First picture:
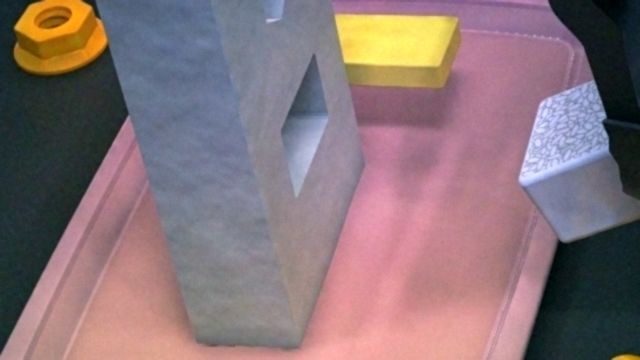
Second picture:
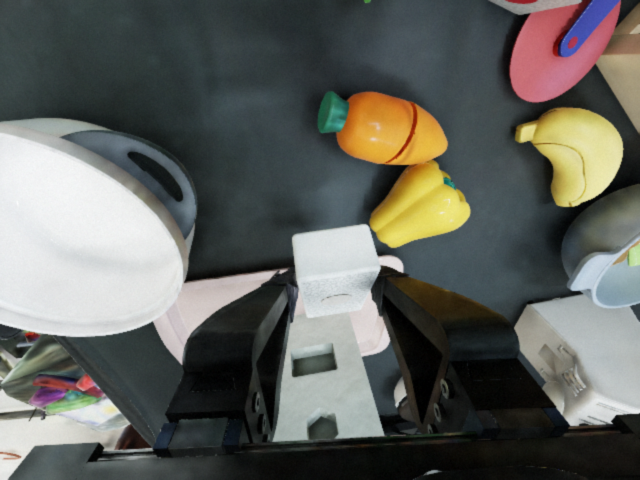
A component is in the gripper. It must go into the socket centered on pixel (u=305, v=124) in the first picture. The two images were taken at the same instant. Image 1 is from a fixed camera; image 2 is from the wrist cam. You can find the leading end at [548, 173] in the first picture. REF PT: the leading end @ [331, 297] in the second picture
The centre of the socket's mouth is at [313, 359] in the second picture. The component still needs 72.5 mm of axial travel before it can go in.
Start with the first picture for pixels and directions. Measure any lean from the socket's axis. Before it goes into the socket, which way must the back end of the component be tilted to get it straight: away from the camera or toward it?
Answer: The back end must be tilted 15° away from the camera.
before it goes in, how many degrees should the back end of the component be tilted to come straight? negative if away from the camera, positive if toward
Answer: -15°
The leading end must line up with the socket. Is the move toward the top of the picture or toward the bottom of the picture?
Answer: up
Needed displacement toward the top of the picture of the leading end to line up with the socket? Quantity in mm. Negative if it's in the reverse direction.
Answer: 11.8
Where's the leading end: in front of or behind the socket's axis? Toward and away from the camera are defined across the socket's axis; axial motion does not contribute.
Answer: in front
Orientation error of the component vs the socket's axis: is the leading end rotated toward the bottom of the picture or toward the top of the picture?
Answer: down
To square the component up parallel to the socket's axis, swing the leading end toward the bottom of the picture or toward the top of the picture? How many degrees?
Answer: up, 20 degrees
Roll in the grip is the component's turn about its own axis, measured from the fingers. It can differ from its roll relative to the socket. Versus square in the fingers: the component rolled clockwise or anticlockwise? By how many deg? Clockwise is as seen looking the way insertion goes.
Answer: anticlockwise, 6 degrees
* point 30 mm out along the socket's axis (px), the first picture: [408, 126]
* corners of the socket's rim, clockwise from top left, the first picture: [314, 51], [329, 117], [296, 199], [280, 132]
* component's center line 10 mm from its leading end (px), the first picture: [581, 161]
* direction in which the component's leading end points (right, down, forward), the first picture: [-0.80, 0.32, 0.52]
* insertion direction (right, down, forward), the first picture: [-0.95, -0.03, 0.30]
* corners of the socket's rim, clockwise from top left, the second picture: [290, 349], [332, 342], [337, 369], [292, 377]
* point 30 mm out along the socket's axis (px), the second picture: [309, 338]
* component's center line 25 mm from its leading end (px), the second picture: [332, 285]
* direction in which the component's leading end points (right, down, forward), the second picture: [0.03, 0.48, 0.87]
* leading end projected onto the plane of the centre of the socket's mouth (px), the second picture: [335, 355]
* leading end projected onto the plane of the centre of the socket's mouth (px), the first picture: [288, 166]
